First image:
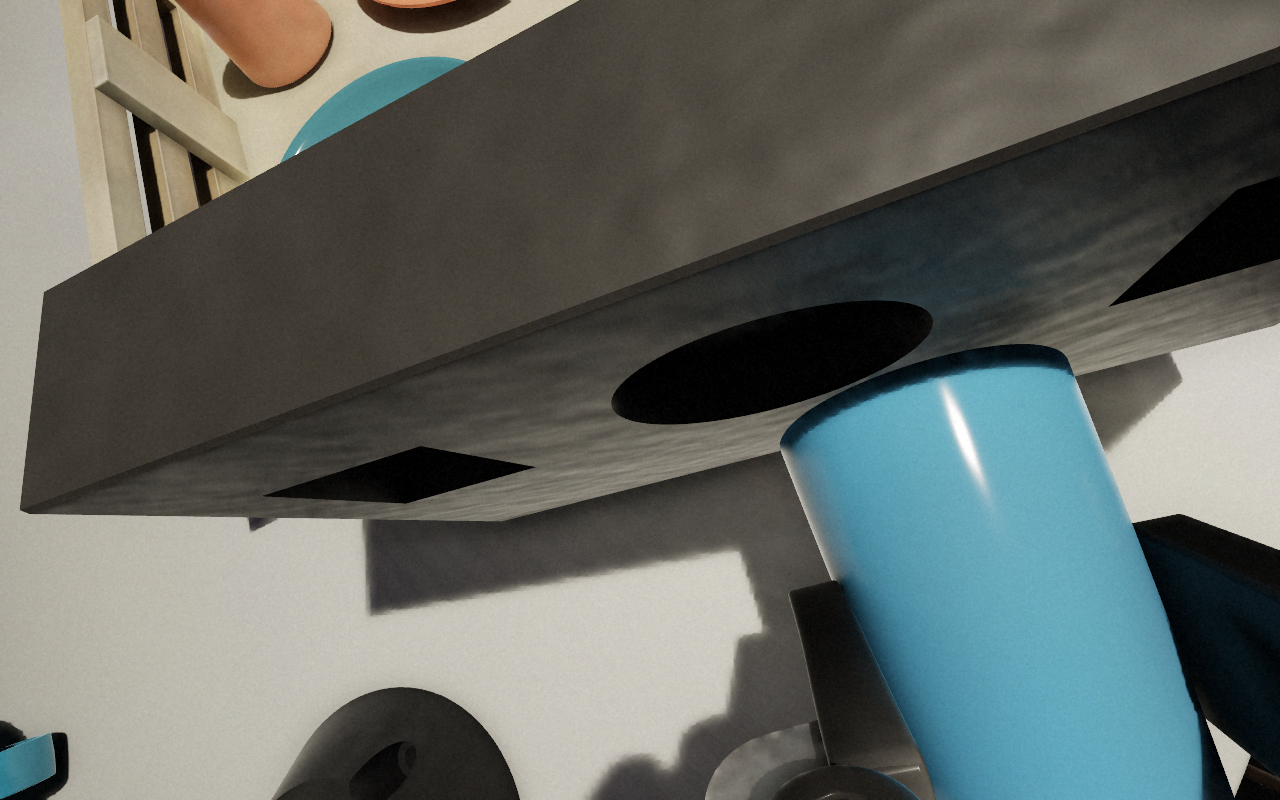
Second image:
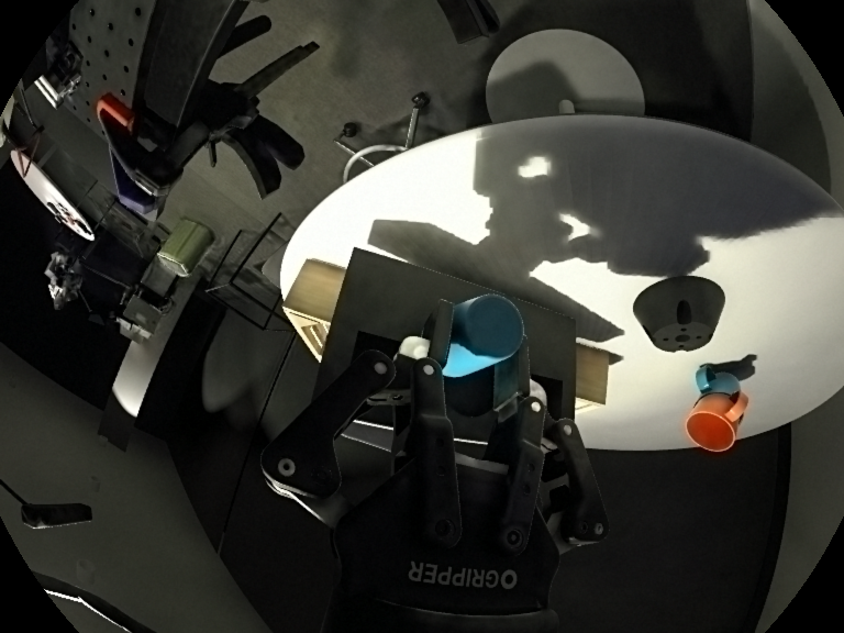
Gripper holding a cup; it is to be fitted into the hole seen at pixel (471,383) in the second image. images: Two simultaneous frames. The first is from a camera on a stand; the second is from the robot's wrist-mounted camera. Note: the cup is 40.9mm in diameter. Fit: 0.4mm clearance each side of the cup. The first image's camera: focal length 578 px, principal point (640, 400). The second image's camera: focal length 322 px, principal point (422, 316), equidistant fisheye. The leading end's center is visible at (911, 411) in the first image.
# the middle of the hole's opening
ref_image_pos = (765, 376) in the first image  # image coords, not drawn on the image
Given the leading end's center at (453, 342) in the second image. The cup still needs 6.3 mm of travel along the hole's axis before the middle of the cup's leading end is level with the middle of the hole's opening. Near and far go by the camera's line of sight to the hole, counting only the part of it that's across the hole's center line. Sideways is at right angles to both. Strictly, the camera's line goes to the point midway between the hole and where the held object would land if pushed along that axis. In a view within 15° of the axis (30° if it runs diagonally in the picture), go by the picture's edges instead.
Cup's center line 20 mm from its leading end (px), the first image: (963, 542)
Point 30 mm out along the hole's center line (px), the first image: (829, 611)
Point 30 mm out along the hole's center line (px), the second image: (497, 374)
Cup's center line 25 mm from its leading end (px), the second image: (470, 336)
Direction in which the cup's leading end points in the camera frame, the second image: [-0.26, 0.21, 0.94]
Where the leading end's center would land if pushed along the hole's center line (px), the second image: (449, 345)
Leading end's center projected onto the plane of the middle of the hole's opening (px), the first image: (898, 373)
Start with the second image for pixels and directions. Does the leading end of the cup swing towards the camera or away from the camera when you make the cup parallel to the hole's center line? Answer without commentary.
Towards
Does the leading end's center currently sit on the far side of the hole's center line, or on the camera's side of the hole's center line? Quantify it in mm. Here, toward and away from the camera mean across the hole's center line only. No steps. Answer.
3.0 mm to the camera's side
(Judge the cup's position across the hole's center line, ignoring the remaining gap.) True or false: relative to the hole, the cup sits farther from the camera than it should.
False
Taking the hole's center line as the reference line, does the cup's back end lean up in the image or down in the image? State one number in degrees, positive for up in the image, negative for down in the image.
-5
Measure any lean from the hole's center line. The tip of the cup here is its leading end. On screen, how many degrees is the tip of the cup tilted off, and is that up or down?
5°, up
